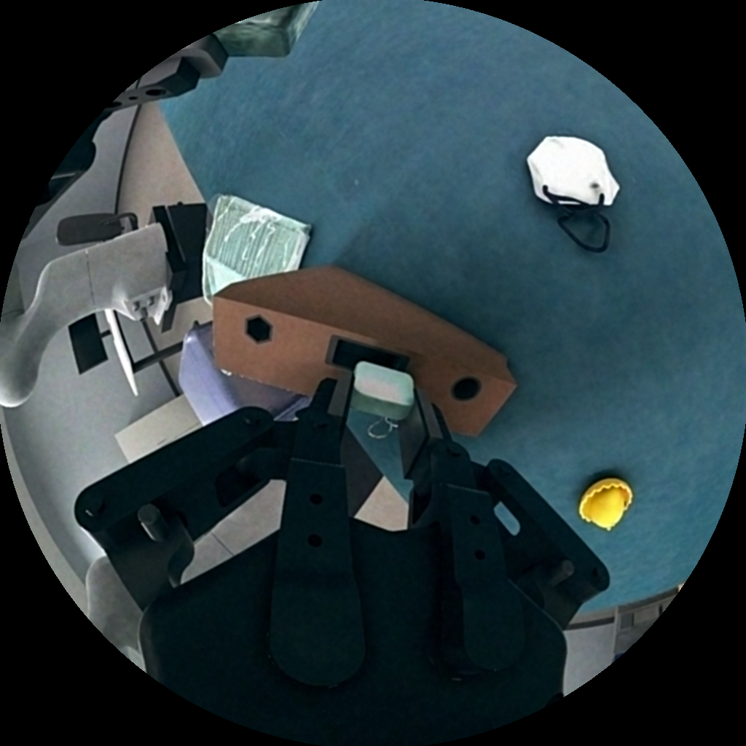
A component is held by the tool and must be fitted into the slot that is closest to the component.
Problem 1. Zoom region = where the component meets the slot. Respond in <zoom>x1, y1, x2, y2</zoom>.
<zoom>290, 270, 480, 460</zoom>
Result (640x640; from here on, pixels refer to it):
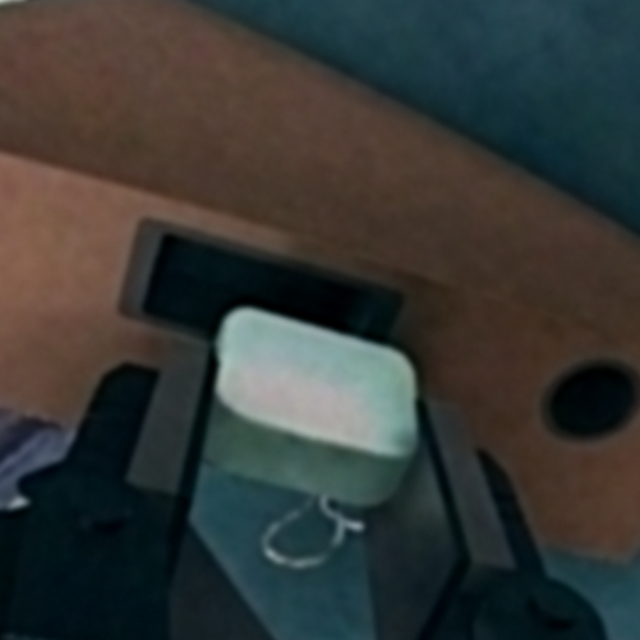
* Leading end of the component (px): [312, 356]
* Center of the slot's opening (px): [258, 303]
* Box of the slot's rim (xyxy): [140, 230, 380, 371]
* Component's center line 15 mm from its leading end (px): [307, 426]
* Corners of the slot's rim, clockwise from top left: [162, 230], [380, 295], [346, 371], [140, 312]
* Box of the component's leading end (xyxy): [214, 302, 411, 406]
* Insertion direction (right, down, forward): [0.05, -0.59, 0.81]
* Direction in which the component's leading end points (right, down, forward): [0.07, -0.57, 0.82]
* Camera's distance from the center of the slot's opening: 12.1 cm
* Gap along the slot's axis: 3.6 mm
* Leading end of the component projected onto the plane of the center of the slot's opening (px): [312, 341]
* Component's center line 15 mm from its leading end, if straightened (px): [310, 427]
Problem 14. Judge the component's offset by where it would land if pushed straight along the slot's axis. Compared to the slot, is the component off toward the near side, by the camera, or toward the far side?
Toward the far side, 5.7 mm.
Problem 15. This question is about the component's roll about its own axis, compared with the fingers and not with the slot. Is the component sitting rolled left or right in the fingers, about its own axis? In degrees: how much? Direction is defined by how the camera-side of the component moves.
1.5° right
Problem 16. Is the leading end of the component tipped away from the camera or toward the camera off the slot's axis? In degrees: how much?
1.0° away
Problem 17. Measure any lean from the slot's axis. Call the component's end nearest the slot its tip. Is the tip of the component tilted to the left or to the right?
The tip is tilted to the right.
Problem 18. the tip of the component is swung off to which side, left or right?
right
